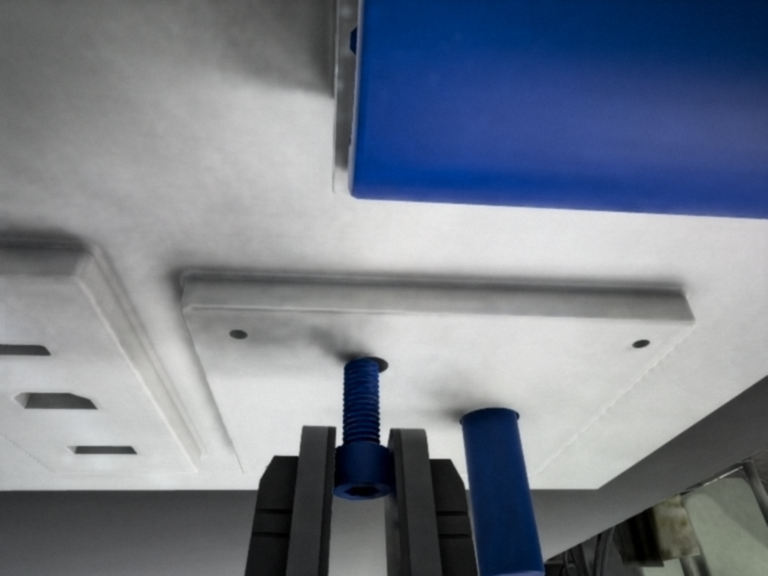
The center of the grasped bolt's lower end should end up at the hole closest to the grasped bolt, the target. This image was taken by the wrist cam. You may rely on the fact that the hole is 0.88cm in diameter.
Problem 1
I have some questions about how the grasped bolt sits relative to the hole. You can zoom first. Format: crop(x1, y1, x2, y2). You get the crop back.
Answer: crop(260, 310, 450, 500)
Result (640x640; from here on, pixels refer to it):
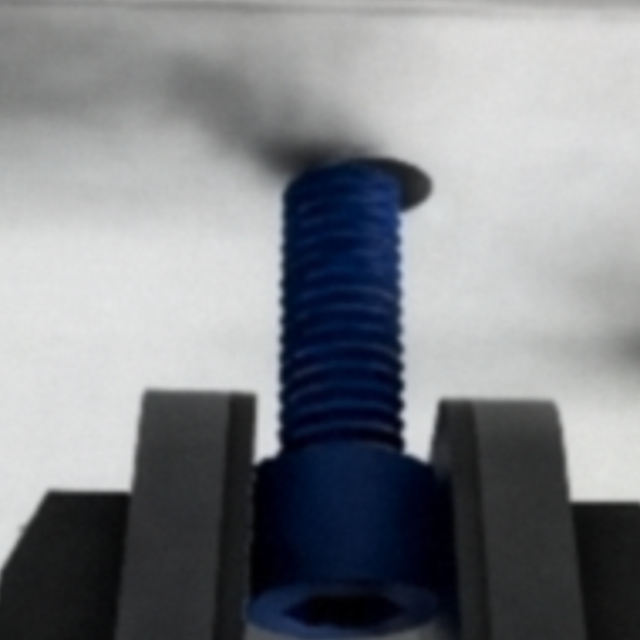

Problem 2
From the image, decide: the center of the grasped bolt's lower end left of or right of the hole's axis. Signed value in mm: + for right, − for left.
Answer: -1.8

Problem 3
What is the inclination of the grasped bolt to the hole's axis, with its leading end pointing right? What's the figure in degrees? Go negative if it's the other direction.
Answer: 0

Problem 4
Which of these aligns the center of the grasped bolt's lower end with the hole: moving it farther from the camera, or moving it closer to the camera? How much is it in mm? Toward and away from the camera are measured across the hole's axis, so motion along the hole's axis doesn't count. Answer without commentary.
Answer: farther, 3.0 mm

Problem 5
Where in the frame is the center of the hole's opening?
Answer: (367, 189)

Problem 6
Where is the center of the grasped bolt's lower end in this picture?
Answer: (341, 190)

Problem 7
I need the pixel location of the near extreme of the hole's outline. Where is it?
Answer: (367, 158)

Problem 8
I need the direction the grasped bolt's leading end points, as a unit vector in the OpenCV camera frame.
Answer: [-0.03, -0.80, 0.59]

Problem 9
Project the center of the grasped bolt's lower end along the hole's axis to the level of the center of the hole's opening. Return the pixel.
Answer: (341, 169)

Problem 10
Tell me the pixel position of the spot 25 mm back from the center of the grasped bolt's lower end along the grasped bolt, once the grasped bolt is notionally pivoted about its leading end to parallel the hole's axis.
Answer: (342, 559)

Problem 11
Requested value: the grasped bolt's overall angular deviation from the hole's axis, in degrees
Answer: 1°
